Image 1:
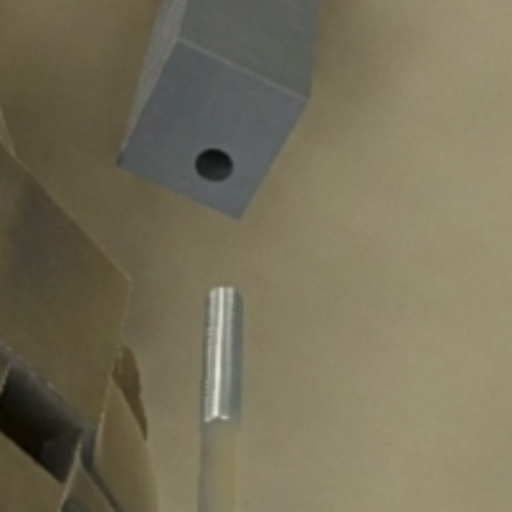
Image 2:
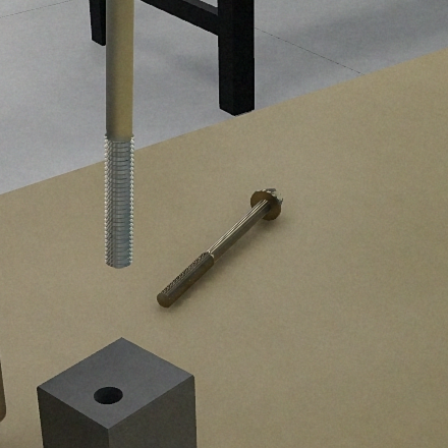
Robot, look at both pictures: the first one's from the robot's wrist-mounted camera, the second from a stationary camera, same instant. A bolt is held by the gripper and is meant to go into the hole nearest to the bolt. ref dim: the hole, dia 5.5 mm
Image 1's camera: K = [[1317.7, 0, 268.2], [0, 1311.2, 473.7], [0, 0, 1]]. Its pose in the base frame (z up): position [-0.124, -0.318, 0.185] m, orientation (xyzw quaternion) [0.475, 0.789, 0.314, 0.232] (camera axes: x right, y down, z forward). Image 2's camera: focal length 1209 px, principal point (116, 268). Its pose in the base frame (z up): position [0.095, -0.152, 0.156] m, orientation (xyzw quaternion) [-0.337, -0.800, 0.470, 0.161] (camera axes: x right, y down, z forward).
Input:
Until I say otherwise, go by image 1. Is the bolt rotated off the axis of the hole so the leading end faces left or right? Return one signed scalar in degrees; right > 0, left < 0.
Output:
-4
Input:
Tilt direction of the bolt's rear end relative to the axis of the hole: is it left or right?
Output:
Right
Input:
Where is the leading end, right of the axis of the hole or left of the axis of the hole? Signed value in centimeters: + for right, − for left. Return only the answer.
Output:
0.43
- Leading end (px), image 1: (224, 298)
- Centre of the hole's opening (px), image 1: (214, 165)
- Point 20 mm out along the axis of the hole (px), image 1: (199, 248)
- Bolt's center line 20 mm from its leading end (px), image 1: (220, 405)
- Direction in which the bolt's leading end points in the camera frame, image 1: [0.00, -0.72, 0.69]
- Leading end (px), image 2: (118, 263)
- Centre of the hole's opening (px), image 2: (108, 395)
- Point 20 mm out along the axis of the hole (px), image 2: (101, 303)
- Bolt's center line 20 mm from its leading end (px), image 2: (119, 159)
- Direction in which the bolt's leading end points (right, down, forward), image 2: [0.00, 0.85, 0.53]
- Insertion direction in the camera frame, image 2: [0.06, 0.86, 0.51]
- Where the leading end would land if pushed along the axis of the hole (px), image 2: (128, 401)
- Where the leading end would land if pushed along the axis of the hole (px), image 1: (243, 171)
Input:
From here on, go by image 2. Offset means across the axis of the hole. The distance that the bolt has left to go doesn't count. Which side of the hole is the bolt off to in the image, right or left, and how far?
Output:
Right, 3.6 mm
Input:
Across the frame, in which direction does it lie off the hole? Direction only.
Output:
right
